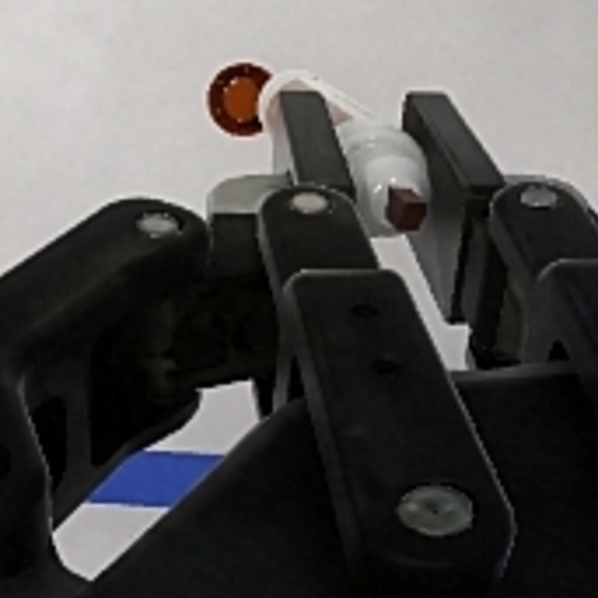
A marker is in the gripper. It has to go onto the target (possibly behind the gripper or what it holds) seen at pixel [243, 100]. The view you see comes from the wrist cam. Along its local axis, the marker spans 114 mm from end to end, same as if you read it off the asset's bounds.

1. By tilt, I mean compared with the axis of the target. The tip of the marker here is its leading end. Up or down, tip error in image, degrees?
Up 5°

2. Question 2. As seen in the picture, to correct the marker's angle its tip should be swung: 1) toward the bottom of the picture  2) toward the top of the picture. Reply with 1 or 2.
1

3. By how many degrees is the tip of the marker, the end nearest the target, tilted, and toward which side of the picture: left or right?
6° to the left

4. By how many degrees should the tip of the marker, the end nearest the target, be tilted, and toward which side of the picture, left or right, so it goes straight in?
6° to the right
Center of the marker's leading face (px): (294, 106)
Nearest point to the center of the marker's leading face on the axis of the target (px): (243, 101)
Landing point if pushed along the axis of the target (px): (294, 105)
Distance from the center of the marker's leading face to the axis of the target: 12.0 mm
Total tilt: 7°
